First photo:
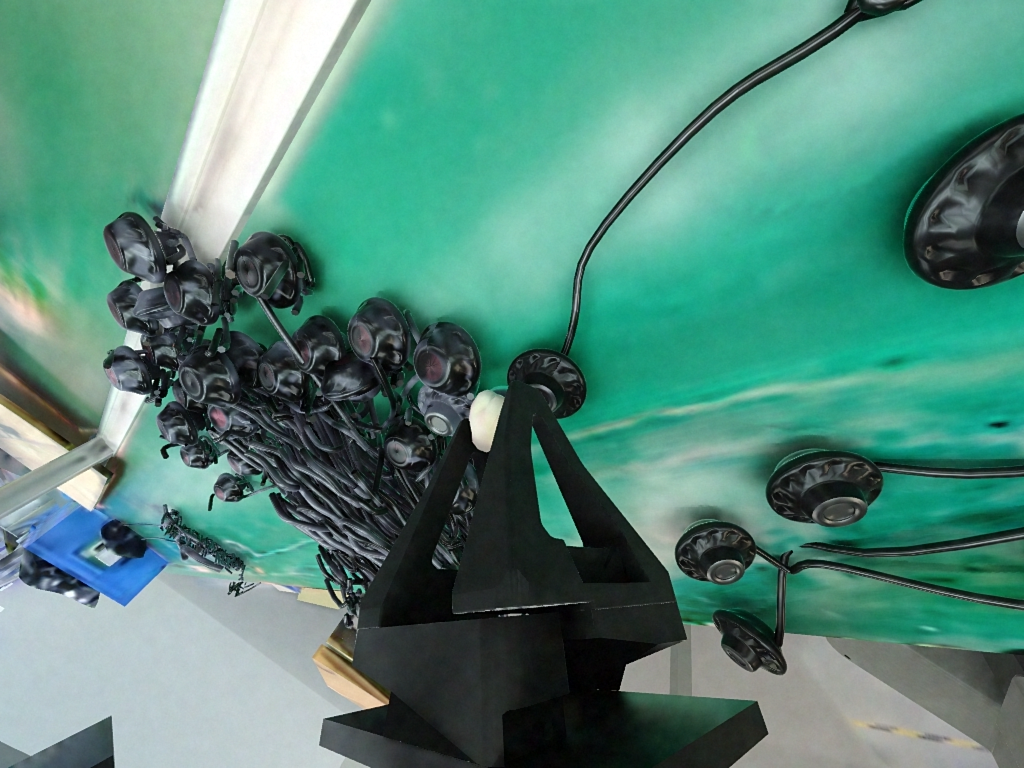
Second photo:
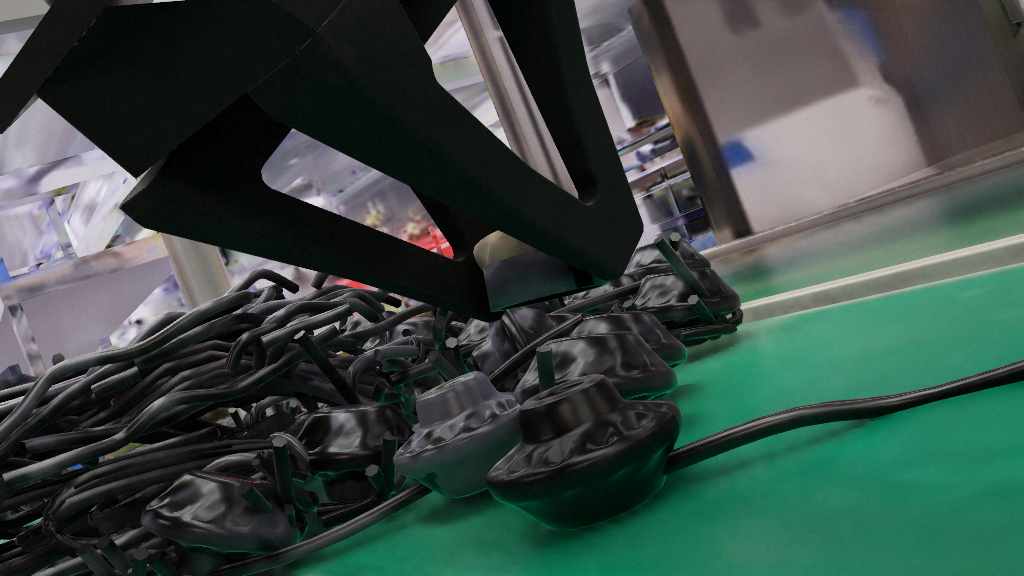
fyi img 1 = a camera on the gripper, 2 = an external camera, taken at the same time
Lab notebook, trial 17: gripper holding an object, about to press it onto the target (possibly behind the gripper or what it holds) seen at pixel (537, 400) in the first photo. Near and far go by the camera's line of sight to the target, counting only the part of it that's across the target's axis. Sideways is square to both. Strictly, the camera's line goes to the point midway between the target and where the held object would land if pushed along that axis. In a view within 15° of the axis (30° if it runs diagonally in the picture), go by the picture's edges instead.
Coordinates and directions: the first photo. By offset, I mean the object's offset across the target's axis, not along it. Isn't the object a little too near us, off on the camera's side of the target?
Yes
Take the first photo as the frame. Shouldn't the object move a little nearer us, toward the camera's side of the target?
No
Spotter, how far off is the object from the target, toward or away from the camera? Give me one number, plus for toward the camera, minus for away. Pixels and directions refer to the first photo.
+1.3 mm
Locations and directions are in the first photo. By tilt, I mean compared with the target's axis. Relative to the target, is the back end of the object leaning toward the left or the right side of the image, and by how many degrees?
Toward the left side, 7 degrees
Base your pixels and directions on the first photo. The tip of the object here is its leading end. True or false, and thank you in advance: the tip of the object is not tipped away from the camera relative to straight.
False
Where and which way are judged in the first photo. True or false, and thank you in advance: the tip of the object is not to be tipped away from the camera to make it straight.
True
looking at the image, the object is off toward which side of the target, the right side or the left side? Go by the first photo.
the left side
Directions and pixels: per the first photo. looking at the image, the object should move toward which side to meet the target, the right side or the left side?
the right side
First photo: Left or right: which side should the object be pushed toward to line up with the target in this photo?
right
